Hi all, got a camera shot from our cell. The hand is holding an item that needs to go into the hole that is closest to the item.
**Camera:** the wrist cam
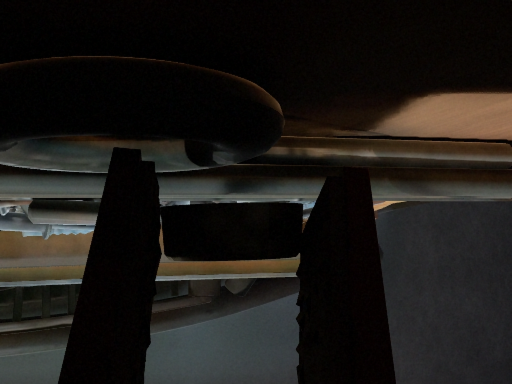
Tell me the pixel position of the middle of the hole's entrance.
(118,156)
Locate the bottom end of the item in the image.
(232,206)
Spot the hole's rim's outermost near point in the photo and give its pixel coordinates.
(106,137)
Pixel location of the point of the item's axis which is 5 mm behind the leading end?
(232,237)
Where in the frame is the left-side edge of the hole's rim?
(6,157)
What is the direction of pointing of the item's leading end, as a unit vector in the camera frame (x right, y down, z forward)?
[-0.03, -1.00, 0.07]
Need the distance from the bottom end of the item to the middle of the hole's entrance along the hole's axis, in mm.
8 mm
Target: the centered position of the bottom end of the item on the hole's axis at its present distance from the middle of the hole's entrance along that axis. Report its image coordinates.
(118,207)
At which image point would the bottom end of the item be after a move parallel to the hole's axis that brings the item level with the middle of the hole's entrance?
(231,157)
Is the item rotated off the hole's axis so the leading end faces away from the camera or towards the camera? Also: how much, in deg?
towards, 1°
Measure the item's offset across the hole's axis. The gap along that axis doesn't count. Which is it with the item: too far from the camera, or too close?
Too far from the camera, 2 mm.
